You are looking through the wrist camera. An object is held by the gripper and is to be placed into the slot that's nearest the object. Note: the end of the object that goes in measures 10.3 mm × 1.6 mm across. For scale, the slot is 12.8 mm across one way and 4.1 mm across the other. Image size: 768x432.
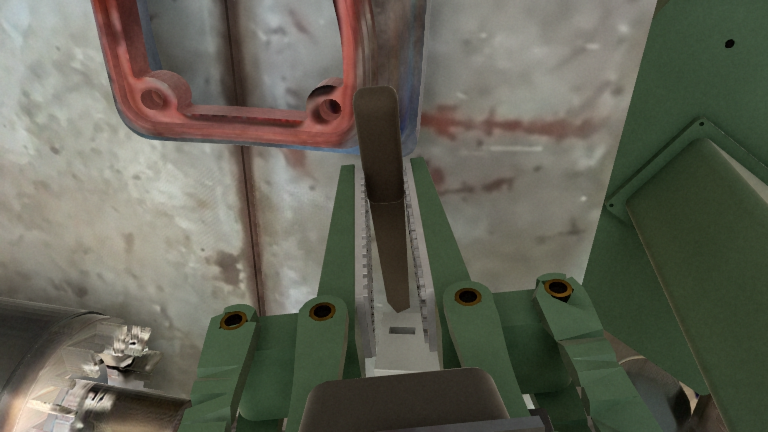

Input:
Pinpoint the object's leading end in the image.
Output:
(399, 311)
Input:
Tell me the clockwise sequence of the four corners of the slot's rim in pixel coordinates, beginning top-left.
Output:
(389, 326), (415, 327), (415, 334), (388, 333)
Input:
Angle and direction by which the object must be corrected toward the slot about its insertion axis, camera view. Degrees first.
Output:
9° clockwise
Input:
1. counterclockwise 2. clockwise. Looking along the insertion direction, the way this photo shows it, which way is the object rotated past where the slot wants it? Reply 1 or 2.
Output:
1
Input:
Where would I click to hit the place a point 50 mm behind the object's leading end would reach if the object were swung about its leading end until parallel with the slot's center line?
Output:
(386, 236)
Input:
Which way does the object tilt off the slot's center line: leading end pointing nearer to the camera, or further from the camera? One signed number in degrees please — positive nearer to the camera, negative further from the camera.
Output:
-5
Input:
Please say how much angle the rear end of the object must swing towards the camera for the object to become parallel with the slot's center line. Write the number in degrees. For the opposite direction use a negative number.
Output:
-5
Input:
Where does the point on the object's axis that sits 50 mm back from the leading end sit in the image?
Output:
(391, 243)
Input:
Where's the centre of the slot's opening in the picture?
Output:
(402, 330)
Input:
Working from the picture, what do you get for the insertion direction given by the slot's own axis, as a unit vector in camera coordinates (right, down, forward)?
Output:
[0.12, 0.73, 0.67]
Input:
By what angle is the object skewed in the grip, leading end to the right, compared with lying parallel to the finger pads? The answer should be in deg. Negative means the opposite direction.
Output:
0
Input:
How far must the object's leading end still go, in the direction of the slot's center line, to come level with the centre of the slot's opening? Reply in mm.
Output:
14 mm
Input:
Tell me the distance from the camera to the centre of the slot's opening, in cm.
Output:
27.1 cm
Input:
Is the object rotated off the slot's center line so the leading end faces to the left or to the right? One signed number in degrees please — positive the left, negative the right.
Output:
2
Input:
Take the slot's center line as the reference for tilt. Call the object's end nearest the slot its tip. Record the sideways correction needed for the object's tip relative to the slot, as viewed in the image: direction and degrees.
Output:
Right, 2°
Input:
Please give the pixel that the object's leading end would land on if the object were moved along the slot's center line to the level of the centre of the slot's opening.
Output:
(402, 329)
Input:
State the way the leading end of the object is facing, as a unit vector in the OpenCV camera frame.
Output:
[0.08, 0.68, 0.73]
